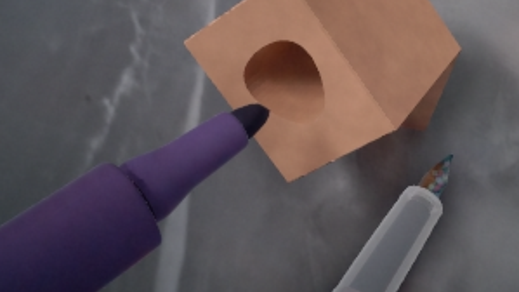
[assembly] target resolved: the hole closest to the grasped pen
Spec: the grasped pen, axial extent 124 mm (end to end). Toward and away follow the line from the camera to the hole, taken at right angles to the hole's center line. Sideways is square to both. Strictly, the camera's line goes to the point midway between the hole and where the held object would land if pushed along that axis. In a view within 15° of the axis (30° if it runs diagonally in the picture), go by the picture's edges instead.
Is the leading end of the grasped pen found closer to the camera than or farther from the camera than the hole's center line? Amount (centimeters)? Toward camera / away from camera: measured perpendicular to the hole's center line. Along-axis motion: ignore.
Closer, 0.38 cm
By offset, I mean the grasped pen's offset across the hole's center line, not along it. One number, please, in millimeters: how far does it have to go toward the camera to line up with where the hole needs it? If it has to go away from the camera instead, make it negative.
-3.8 mm
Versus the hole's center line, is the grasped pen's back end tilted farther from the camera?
Yes
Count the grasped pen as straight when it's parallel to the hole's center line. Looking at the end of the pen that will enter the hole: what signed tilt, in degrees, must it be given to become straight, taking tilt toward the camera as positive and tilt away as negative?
-21°
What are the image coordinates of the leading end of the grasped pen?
(269, 107)
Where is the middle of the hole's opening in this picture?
(285, 83)
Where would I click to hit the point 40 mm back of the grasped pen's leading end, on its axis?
(39, 263)
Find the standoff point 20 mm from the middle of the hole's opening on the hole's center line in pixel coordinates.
(221, 136)
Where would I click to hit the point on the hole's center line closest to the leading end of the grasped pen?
(251, 111)
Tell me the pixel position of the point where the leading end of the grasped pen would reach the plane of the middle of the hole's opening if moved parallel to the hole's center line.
(302, 79)
